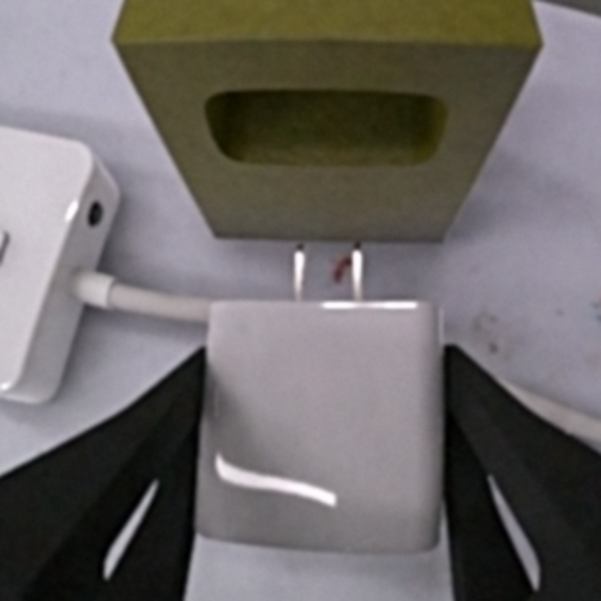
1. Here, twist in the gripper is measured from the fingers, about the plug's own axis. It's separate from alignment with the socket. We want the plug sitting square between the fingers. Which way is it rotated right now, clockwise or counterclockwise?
Right now it's rotated counterclockwise, by 9°.

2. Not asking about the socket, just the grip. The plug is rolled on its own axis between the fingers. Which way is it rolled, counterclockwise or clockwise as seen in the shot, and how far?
Counterclockwise, 9°

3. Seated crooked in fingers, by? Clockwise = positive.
-9°

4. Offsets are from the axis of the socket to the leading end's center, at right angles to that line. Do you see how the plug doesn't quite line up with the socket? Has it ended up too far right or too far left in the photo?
It's ended up too far right.

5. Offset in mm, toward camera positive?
-14.1 mm

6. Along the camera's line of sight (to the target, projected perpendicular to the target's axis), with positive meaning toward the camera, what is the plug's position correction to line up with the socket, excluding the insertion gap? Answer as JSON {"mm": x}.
{"mm": 14.1}

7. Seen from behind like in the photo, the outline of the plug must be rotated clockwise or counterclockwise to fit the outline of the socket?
clockwise
